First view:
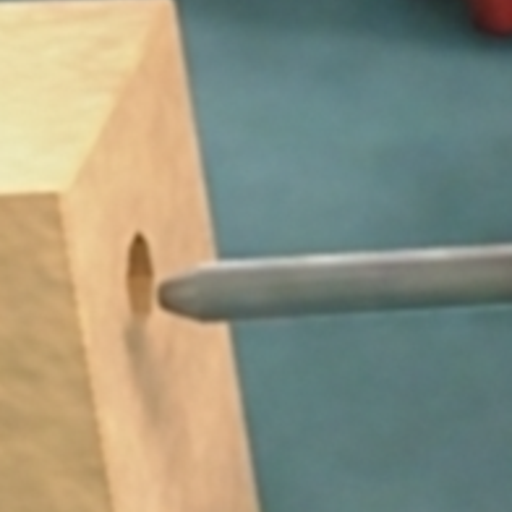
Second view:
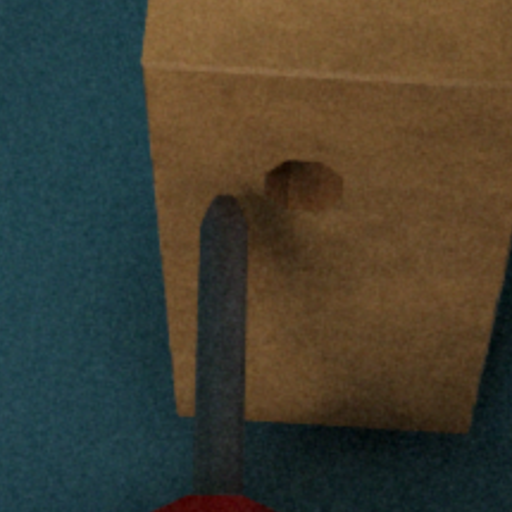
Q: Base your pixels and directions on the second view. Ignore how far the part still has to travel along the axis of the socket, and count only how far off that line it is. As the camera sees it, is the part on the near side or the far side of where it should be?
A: the near side
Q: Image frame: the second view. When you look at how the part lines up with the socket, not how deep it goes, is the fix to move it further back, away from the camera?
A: Yes
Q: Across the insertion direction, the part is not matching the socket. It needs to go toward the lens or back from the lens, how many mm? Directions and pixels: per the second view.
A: Back from the lens, 2.0 mm.
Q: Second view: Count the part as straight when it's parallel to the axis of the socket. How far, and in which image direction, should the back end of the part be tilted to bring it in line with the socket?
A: 3° to the left
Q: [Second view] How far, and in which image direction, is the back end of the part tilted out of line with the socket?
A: 3° to the right
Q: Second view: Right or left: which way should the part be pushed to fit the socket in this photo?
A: It should be pushed to the right.
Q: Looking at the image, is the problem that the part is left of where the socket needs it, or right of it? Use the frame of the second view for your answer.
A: It's left of it.
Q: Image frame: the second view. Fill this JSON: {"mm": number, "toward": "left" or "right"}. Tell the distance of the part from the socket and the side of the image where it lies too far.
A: {"mm": 8.3, "toward": "left"}
